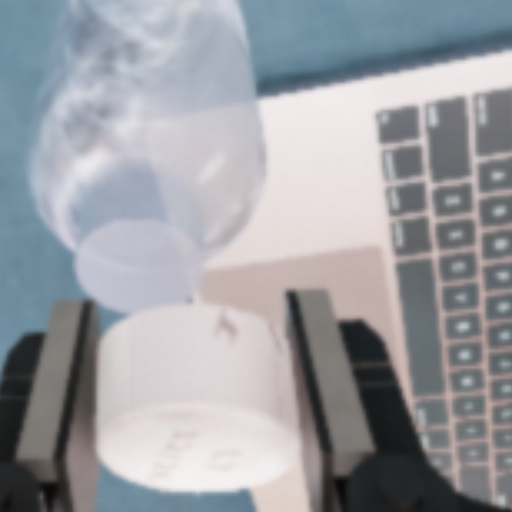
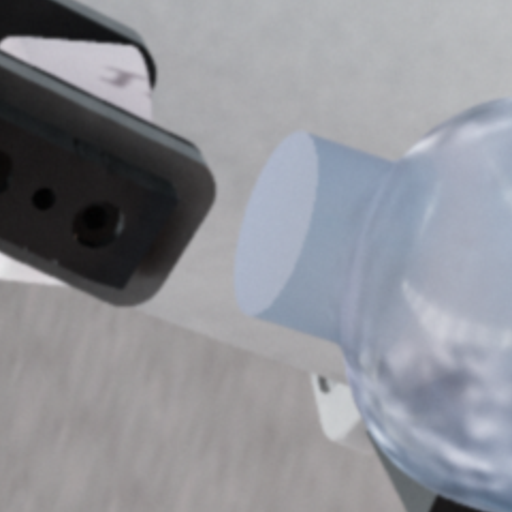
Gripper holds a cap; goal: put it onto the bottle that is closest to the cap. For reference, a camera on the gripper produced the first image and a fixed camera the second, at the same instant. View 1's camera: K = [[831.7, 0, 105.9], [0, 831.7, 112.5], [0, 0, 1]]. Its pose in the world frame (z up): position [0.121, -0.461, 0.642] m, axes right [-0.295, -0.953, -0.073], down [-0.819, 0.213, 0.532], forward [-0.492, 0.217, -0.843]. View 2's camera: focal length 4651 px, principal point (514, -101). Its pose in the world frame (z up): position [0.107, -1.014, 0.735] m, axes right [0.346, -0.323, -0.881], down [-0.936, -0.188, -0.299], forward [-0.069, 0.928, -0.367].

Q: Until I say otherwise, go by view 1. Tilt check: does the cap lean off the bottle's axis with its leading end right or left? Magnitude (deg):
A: left, 1°
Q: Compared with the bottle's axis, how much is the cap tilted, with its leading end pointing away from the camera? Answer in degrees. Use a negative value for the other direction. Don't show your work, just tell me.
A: -13
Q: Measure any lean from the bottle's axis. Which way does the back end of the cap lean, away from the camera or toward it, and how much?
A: Away from the camera, 13 degrees.
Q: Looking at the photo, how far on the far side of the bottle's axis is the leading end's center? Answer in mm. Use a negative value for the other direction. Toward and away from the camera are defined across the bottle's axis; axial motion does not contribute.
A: -5.9
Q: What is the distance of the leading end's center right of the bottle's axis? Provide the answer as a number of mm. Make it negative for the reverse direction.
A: +10.2
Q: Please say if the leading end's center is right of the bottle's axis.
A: yes
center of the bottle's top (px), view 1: (139, 268)
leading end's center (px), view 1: (193, 354)
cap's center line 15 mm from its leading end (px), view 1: (196, 442)
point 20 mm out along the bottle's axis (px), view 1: (134, 345)
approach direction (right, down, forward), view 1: [0.07, -0.53, 0.84]
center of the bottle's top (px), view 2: (275, 222)
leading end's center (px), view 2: (123, 167)
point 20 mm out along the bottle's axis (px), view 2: (141, 181)
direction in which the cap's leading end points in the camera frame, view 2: [0.95, 0.09, 0.31]
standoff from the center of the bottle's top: 26.8 mm
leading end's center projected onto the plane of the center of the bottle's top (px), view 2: (306, 223)
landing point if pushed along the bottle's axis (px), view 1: (191, 247)
